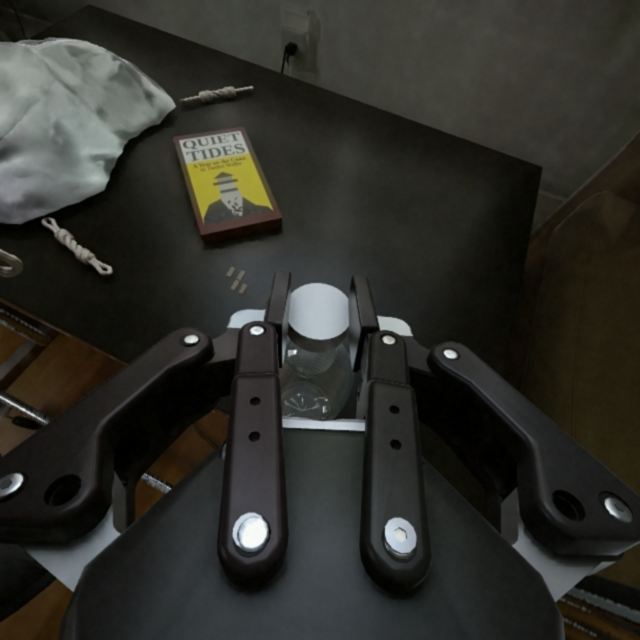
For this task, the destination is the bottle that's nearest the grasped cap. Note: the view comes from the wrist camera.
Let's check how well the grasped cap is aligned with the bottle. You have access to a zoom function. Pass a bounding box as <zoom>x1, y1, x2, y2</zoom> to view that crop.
<zoom>260, 290, 370, 400</zoom>
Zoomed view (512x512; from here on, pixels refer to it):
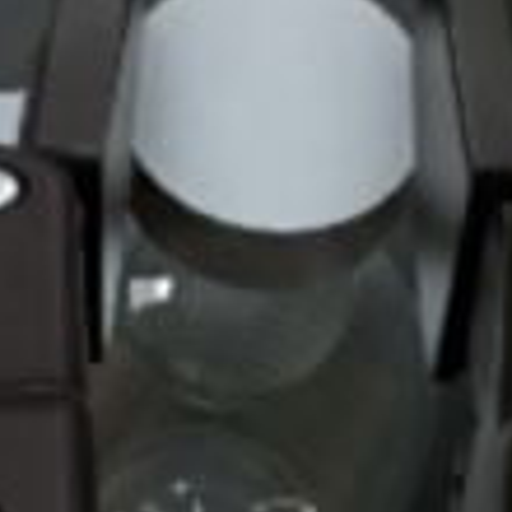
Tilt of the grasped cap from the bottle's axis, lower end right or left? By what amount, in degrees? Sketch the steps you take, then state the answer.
Lower end at [263, 158]
10 mm back along its center line: [272, 103]
If it were straight, that would be at [271, 114]
The difference has a component of 0.1 px right
At about 10.57 px/mm, that's 0.1 / 10.57 = 0.0 mm
Its back end leans asin(0.0 / 10) = 0° that way
Final answer: 0°
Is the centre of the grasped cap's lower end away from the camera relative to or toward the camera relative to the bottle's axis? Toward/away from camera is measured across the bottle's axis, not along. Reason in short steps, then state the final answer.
Lower end at [263, 158], bottle at [244, 262]
Gap along the axis ≈ 17.2 mm
Pushed straight on, it lands at [253, 224]
Its miss has a component of 39.1 px away from the camera
Scale that way ≈ 8.46 px/mm
Offset = 39.1 / 8.46 = 4.6 mm
Final answer: Away
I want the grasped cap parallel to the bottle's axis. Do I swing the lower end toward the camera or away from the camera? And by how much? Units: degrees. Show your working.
Lower end at [263, 158]
10 mm back along its center line: [272, 103]
If it were straight, that would be at [271, 114]
The difference has a component of 10.9 px away from the camera
At about 9.41 px/mm, that's 10.9 / 9.41 = 1.2 mm
Its back end leans asin(1.2 / 10) = 7° that way, so its lower end points toward the camera
Final answer: 7° away
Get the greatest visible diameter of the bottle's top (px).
231
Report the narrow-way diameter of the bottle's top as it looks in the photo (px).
216
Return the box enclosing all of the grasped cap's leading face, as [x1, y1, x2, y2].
[116, 40, 409, 290]
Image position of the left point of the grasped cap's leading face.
[118, 135]
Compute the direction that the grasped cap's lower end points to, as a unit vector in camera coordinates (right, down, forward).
[-0.09, 0.53, 0.84]
